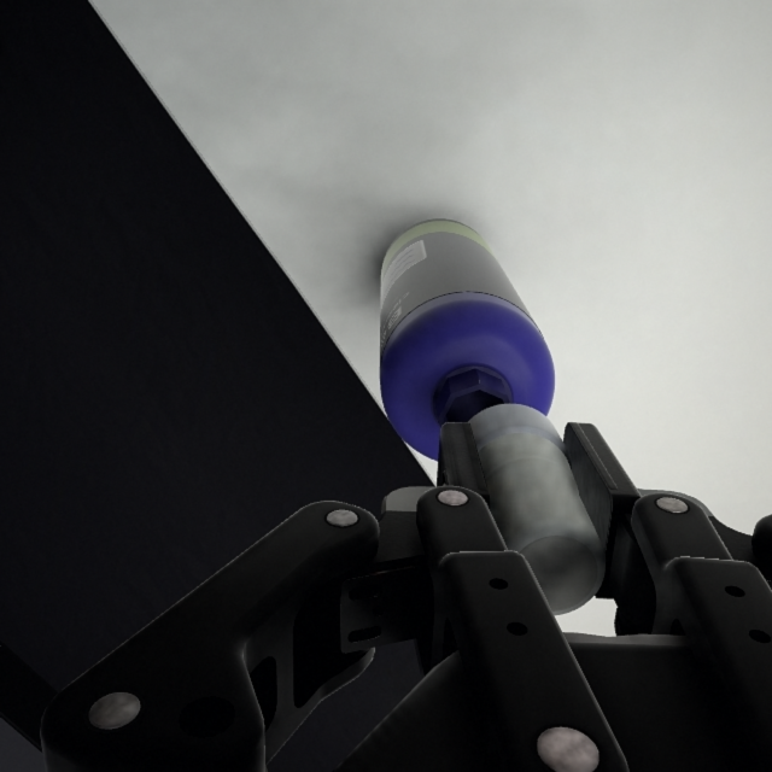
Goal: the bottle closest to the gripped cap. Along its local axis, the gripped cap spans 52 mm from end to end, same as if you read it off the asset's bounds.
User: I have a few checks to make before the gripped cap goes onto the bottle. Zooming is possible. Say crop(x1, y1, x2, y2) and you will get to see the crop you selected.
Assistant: crop(330, 400, 660, 730)
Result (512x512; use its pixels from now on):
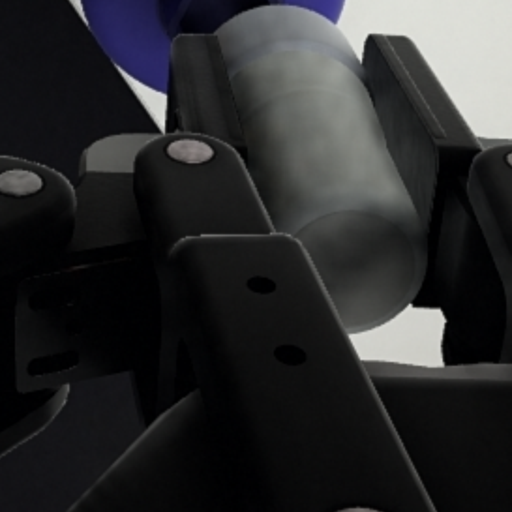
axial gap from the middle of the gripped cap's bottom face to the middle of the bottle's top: 15.4 mm
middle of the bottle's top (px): [227, 30]
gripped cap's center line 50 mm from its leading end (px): [344, 263]
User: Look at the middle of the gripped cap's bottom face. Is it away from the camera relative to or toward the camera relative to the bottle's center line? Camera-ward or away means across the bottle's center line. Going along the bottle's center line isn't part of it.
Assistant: away
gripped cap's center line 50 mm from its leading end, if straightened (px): [341, 286]
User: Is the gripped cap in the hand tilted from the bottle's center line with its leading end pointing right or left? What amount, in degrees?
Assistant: left, 1°
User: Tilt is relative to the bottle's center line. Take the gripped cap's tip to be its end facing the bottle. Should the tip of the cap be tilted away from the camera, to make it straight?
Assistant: No
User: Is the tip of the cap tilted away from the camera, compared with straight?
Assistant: Yes
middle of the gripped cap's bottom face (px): [274, 81]
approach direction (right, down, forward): [0.00, -0.38, 0.93]
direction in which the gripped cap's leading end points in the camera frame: [0.00, -0.32, 0.95]
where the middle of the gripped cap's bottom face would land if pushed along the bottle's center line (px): [260, 37]
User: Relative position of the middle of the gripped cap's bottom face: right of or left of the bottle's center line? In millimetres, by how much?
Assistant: right, 4.8 mm
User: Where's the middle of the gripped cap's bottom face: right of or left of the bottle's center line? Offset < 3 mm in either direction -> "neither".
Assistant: right
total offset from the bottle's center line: 5.6 mm
